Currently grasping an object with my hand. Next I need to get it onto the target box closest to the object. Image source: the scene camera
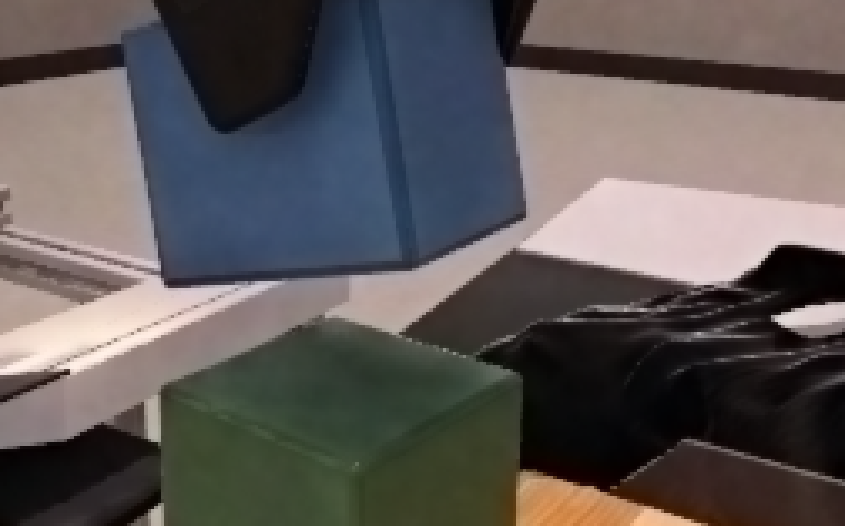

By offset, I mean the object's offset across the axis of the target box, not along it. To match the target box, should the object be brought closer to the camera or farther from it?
Closer
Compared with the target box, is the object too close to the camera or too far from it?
Too far
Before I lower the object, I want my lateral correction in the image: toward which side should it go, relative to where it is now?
The left.
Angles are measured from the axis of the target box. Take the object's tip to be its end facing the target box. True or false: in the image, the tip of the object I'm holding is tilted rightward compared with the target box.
True
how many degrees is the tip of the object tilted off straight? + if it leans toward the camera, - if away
+10°
